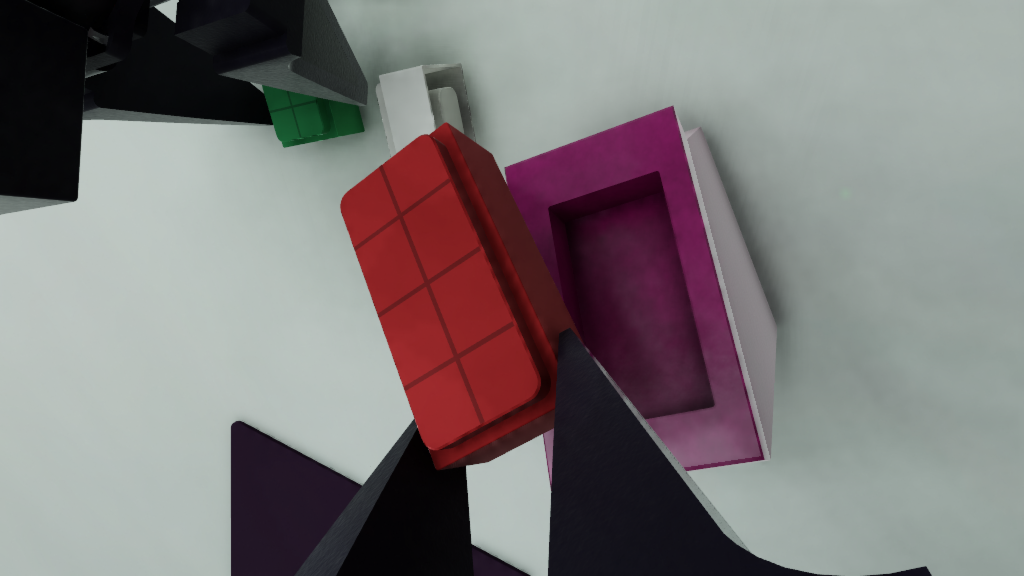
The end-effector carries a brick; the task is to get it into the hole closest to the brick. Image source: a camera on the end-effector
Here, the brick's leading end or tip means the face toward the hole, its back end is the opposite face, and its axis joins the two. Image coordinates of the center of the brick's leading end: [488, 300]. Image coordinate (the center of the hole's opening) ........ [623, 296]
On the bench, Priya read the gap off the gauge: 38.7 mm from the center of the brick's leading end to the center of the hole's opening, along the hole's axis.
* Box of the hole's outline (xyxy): [547, 170, 715, 430]
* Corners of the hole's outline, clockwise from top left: [547, 207], [658, 170], [715, 406], [585, 430]
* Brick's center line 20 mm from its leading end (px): [439, 286]
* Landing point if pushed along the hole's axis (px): [552, 332]
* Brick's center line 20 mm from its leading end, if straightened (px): [441, 277]

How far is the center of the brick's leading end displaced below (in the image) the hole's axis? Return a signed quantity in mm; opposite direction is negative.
8

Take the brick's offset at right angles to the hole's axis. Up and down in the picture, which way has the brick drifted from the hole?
Down

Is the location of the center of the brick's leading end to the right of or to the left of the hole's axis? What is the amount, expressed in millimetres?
Left, 21 mm

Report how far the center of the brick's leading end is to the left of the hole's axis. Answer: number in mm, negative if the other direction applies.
21

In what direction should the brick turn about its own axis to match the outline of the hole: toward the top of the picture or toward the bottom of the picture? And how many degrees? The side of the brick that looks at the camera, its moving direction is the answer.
Down, 15 deg

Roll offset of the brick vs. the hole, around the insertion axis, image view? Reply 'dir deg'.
ccw 15

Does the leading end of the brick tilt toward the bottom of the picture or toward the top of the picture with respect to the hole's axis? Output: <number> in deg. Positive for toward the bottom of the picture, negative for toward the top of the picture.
-5

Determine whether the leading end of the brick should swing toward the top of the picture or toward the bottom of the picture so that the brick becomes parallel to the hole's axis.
Down

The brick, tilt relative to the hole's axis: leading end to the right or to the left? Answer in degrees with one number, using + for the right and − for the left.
2

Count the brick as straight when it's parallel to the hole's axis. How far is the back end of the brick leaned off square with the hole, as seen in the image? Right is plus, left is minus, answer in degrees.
-2°
